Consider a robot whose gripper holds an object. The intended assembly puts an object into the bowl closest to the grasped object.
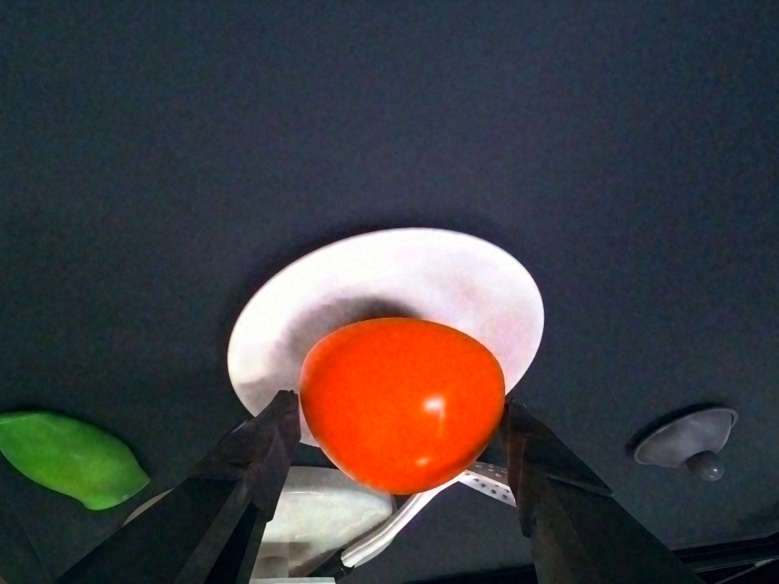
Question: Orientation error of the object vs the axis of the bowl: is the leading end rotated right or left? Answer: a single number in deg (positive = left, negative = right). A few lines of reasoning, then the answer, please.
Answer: Leading end at (401, 387)
20 mm back along its center line: (398, 454)
If it were straight, that would be at (416, 452)
The difference has a component of 18.7 px left
At about 3.99 px/mm, that's 18.7 / 3.99 = 4.7 mm
Its back end leans asin(4.7 / 20) = 14° that way, so its leading end points right
Answer: -14
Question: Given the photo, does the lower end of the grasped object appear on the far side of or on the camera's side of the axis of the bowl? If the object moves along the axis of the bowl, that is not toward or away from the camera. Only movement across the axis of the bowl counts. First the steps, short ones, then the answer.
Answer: Leading end at (401, 387), bowl at (395, 366)
Gap along the axis ≈ 11.1 mm
Pushed straight in, it lands at (394, 357)
Its miss has a component of 8.1 px towards the camera
Scale that way ≈ 2.02 px/mm
Offset = 8.1 / 2.02 = 4.0 mm
Answer: Camera's side
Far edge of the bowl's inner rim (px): (411, 436)
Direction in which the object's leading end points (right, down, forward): [0.06, -0.65, 0.75]
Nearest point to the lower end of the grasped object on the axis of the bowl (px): (401, 395)
